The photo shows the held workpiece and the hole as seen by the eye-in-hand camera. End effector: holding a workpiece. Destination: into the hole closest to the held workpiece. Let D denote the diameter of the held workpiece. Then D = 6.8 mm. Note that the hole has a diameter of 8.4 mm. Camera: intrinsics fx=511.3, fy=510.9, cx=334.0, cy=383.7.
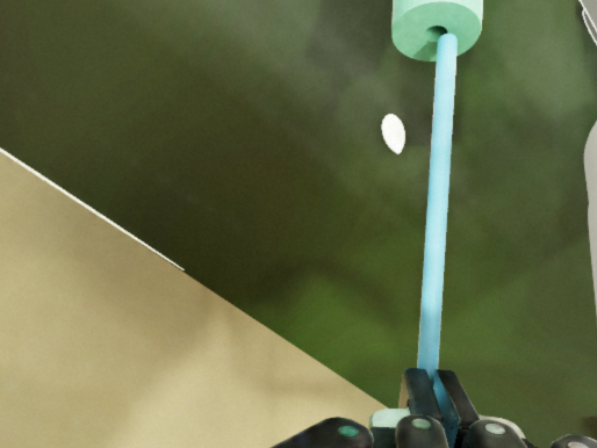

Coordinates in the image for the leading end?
x=447, y=39

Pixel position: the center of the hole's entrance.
x=435, y=33

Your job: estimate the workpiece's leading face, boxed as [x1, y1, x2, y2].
[437, 31, 457, 46]

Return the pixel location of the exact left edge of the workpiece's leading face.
x=437, y=39

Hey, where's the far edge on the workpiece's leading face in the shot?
x=447, y=46

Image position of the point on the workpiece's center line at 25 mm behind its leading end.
x=443, y=105

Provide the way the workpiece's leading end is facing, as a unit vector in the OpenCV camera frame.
[0.08, -0.99, 0.10]

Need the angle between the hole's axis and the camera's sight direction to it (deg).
56

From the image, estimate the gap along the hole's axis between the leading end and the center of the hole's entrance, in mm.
2.1

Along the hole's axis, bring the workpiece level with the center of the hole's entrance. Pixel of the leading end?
x=448, y=33

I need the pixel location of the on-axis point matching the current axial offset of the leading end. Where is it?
x=435, y=39

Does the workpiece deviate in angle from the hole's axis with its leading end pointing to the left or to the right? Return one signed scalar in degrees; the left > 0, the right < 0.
-1

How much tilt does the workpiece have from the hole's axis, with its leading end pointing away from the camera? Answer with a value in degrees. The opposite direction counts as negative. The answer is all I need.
6

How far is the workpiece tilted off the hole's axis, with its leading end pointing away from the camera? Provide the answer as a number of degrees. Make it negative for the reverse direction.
6

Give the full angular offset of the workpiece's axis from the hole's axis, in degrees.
6
